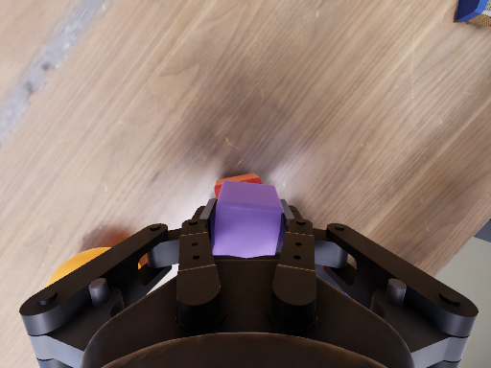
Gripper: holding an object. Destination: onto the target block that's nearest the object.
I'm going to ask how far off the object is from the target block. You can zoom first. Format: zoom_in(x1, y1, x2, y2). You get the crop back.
zoom_in(170, 150, 290, 270)
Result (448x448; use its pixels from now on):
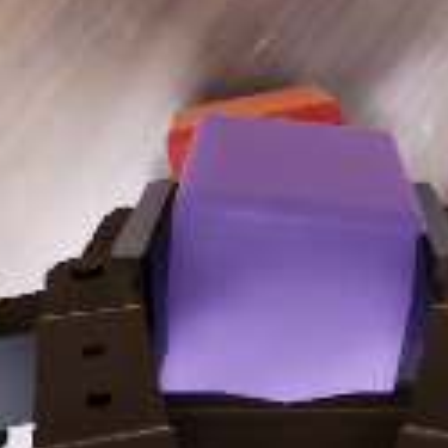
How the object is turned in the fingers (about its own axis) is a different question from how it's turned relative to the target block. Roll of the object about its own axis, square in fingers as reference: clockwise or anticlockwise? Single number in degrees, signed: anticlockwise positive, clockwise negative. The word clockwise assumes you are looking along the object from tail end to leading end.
-7
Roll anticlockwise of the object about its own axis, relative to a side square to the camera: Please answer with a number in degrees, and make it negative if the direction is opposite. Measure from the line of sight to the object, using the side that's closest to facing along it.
-8
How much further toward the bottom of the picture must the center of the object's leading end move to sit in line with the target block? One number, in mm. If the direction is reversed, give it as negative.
2
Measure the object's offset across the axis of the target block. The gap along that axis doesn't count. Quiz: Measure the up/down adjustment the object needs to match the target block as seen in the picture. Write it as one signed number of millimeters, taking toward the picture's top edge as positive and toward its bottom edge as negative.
-2 mm
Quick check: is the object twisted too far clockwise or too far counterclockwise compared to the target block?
clockwise
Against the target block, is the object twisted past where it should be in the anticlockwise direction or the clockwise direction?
clockwise
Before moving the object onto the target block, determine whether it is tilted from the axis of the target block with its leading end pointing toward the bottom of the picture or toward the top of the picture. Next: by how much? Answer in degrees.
up, 12°
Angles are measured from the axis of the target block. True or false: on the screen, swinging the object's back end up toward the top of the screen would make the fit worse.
False
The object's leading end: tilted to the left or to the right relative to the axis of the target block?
right
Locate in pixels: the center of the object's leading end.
(286, 206)
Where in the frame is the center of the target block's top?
(269, 203)
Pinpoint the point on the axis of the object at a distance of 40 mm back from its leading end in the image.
(287, 312)
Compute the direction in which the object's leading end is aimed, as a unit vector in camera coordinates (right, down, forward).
[0.00, -0.35, 0.94]
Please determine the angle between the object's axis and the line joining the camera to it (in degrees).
26°
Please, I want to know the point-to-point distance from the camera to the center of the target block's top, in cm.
18.5 cm
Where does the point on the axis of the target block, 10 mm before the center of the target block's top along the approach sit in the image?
(272, 214)
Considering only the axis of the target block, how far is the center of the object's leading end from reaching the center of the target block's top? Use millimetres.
Can't tell exactly from nearly end-on: probably 1 to 20 mm. A side view would settle it.
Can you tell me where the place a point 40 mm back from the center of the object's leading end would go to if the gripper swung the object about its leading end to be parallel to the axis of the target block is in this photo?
(308, 265)
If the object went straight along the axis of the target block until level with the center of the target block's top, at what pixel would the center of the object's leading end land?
(282, 194)
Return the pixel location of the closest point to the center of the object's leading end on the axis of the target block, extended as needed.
(272, 216)
